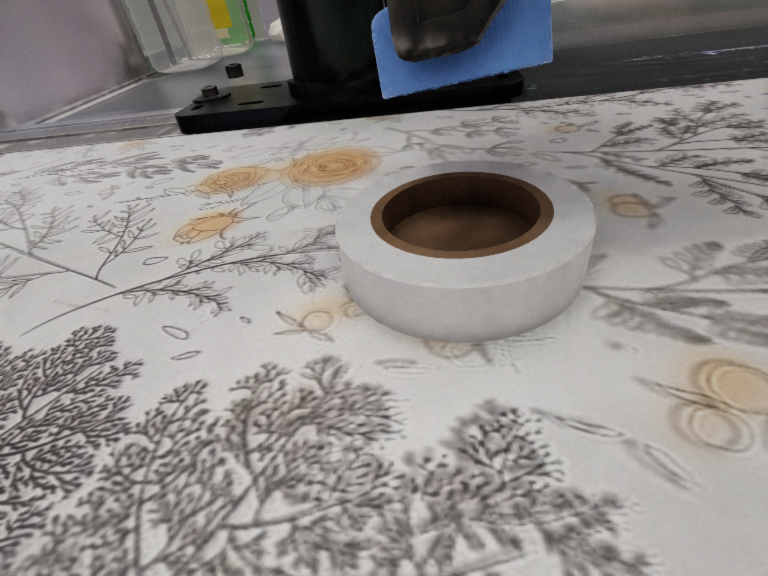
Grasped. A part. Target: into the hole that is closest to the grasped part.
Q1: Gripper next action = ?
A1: Swing the part's back end 6.6° to the right and 12.9° nearer to the camera, pivoting on its bottom. Shift the part 1.2 mm to the left and 2.7 mm nearer to the camera. Then guide it straight in.
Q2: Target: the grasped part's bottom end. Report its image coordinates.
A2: (463, 82)
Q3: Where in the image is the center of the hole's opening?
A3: (458, 208)
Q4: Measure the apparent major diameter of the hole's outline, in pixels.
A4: 159
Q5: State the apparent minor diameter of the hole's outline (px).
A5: 75
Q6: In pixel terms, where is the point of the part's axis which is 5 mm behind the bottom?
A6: (460, 53)
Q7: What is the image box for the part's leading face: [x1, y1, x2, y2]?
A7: [383, 62, 552, 100]
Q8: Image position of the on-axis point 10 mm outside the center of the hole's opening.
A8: (458, 166)
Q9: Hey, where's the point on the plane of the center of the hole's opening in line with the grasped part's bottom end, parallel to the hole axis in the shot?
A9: (463, 202)
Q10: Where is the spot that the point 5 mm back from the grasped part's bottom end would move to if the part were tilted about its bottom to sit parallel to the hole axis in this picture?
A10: (463, 53)
